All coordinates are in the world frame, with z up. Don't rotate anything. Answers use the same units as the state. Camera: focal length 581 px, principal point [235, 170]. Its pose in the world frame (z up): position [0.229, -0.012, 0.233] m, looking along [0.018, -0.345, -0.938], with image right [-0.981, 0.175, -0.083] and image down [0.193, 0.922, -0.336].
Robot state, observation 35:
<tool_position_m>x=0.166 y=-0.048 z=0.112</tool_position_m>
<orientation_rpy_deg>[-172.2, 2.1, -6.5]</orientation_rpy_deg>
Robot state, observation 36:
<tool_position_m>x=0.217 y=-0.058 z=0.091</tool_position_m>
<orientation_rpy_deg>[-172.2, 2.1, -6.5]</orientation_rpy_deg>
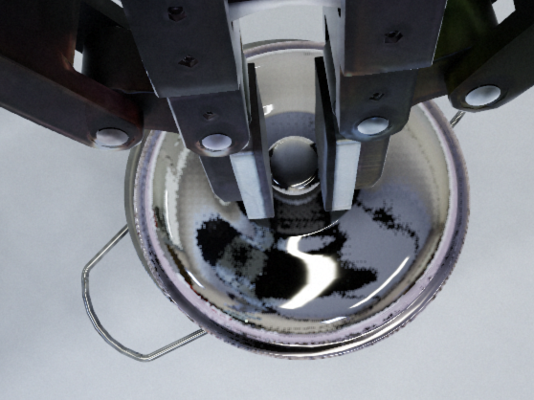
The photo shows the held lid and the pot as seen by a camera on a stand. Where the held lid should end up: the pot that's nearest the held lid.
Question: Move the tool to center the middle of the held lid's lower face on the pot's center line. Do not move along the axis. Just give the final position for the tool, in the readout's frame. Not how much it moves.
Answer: x=0.220 y=-0.062 z=0.091

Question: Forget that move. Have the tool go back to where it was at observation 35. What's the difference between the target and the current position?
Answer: x=-0.051 y=0.010 z=0.021
